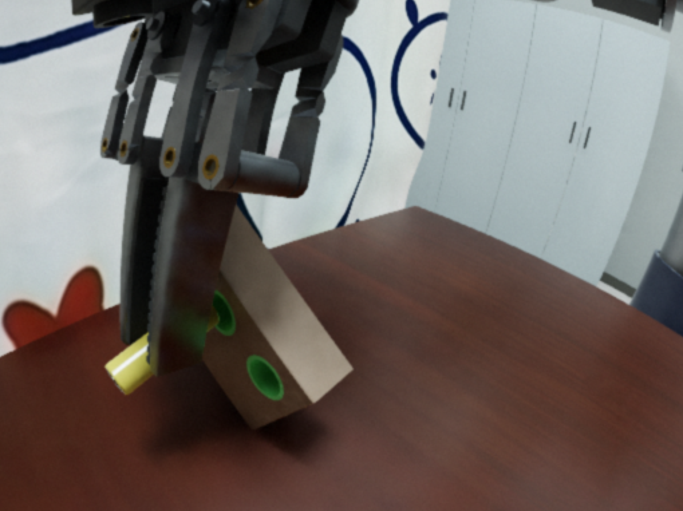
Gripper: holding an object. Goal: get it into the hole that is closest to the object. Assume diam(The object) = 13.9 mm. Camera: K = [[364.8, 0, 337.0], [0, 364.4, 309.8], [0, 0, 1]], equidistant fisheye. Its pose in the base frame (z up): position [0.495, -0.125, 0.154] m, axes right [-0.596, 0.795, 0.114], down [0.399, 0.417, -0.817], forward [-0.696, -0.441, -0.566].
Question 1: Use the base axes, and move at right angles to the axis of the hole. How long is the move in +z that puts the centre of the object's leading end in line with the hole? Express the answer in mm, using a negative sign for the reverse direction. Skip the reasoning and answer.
-2.0

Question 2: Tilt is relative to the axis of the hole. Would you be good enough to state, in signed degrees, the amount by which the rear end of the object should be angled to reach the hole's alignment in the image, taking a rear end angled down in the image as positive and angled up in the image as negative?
-9°

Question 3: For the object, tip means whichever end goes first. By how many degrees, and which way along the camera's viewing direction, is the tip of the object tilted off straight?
6° toward the camera

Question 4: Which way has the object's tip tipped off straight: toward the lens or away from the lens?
Toward the lens, by 6°.

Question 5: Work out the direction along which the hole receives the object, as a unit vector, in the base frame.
[-1.00, 0.00, 0.00]

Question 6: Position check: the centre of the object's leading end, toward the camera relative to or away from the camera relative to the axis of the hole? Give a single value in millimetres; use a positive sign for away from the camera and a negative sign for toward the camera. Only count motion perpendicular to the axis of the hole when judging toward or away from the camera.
0.8

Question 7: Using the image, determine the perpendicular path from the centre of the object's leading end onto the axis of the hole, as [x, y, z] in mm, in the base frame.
[0.0, 2.8, -2.0]

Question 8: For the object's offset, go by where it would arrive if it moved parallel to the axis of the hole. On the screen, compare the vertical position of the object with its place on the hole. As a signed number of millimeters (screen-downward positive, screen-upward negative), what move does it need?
+3.3 mm

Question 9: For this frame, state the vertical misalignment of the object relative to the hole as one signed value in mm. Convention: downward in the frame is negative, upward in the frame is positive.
+3.3 mm

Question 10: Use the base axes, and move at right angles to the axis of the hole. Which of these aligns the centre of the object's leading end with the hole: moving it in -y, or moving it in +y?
+y
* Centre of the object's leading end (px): [211, 307]
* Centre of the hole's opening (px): [219, 312]
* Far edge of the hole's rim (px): [210, 316]
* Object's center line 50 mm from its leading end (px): [114, 381]
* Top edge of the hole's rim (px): [209, 293]
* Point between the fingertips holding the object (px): [160, 343]
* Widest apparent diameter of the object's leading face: 31 px
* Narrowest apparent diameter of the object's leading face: 11 px
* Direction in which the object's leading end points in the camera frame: [0.59, -0.55, 0.59]
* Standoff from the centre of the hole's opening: 1.7 mm
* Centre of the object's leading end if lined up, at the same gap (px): [216, 314]
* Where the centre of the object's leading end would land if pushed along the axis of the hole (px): [214, 305]
